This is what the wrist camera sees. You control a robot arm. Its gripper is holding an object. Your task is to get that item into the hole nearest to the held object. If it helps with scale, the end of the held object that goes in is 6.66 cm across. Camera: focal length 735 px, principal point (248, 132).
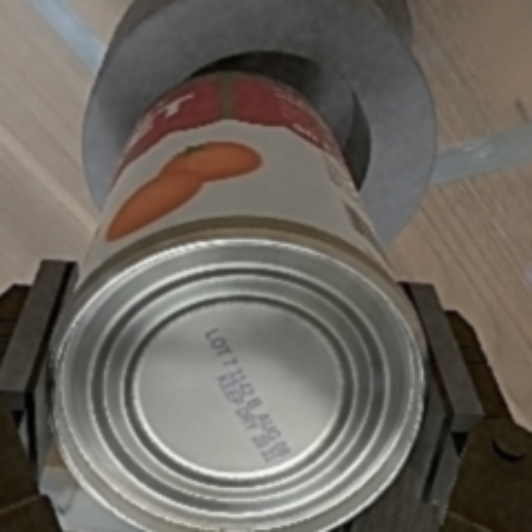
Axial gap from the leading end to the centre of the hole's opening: 5 mm
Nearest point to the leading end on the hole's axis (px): (262, 164)
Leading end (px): (231, 178)
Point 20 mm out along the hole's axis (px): (266, 189)
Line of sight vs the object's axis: 23°
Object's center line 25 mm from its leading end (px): (232, 214)
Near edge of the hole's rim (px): (252, 51)
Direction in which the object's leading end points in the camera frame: [-0.03, -0.33, 0.94]
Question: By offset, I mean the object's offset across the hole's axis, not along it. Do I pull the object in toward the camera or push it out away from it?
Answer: Pull it in toward the camera, 4 mm.
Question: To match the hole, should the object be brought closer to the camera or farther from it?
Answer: Closer
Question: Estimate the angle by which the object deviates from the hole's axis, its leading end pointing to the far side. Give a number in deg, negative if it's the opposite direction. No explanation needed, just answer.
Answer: 7
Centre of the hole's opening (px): (261, 156)
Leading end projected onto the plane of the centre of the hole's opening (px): (231, 170)
